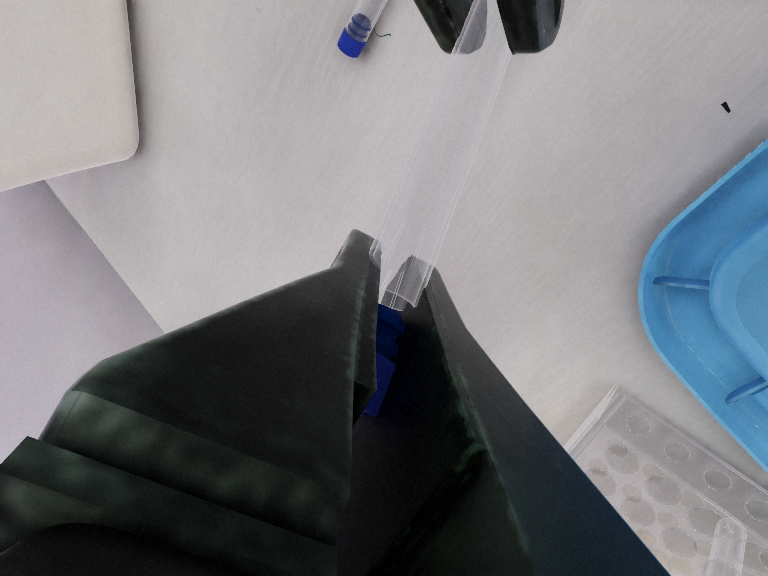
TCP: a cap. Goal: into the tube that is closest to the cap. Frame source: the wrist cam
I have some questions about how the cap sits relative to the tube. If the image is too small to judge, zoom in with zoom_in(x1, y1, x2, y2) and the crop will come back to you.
zoom_in(350, 240, 450, 340)
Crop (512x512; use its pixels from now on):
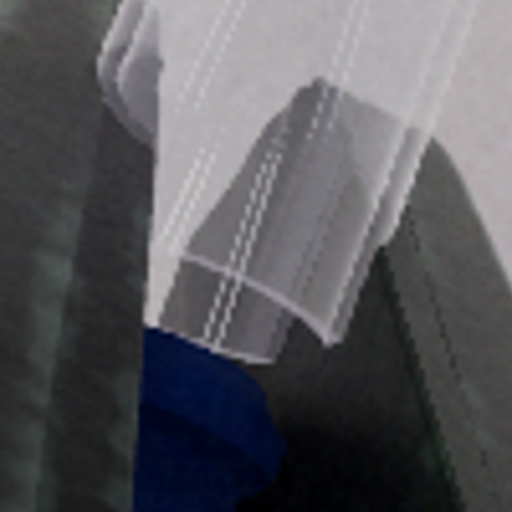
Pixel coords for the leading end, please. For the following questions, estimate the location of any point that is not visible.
[166, 368]
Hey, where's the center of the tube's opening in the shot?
[185, 298]
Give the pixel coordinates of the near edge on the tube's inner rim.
[199, 262]
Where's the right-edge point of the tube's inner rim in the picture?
[324, 352]
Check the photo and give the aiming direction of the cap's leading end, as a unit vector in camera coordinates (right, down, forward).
[0.34, -0.87, 0.35]
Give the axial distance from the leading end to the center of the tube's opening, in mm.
2.2 mm
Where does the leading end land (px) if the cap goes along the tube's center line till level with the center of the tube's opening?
[188, 312]
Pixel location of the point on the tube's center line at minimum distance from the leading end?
[163, 355]
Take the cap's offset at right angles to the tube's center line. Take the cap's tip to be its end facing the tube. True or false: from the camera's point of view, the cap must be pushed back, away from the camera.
False
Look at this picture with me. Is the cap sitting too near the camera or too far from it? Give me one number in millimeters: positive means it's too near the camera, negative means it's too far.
-1.7 mm
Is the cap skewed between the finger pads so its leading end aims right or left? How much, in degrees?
Left, 0.3°
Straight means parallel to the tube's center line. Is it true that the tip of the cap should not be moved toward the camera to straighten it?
No
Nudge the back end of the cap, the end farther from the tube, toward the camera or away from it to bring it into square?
Away from it
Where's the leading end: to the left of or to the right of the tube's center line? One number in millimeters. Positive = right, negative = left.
0.3
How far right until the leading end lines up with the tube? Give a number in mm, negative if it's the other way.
-0.3
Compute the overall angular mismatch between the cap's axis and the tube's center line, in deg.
5.5°
